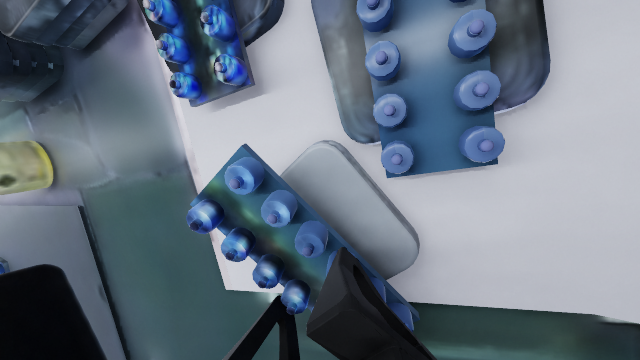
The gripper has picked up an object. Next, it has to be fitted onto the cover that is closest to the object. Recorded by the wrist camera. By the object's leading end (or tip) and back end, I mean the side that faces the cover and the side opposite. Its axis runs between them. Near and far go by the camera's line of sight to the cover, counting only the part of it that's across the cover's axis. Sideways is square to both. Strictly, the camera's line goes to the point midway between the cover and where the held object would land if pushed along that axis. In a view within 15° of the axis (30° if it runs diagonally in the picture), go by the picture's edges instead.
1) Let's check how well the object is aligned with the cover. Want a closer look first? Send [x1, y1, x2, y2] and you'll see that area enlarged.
[150, 0, 510, 360]
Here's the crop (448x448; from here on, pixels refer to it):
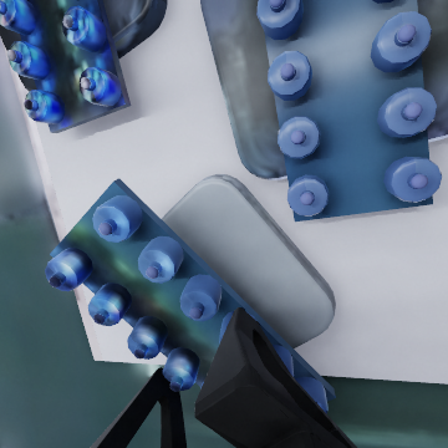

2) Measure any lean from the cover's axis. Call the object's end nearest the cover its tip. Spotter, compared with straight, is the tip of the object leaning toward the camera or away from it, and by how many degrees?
Toward the camera, 2.9°

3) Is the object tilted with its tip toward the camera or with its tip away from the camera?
It's tilted 2.9° with its tip toward the camera.

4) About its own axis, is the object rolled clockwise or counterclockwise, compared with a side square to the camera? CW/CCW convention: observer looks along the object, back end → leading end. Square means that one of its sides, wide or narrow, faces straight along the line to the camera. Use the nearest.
Clockwise

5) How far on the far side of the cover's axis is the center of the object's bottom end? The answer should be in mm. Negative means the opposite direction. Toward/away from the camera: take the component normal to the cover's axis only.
4

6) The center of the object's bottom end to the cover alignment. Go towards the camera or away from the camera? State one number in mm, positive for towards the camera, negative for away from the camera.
4

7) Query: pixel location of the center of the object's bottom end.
(196, 319)

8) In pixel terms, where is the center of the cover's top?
(211, 293)

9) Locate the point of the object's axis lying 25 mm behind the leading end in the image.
(185, 353)

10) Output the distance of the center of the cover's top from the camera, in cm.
19.8 cm

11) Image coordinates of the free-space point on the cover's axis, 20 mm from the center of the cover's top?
(199, 308)

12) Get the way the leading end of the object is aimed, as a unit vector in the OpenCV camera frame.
[0.18, -0.39, 0.90]

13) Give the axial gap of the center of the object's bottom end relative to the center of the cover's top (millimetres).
24 mm

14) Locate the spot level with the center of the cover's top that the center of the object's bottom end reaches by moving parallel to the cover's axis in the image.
(210, 299)
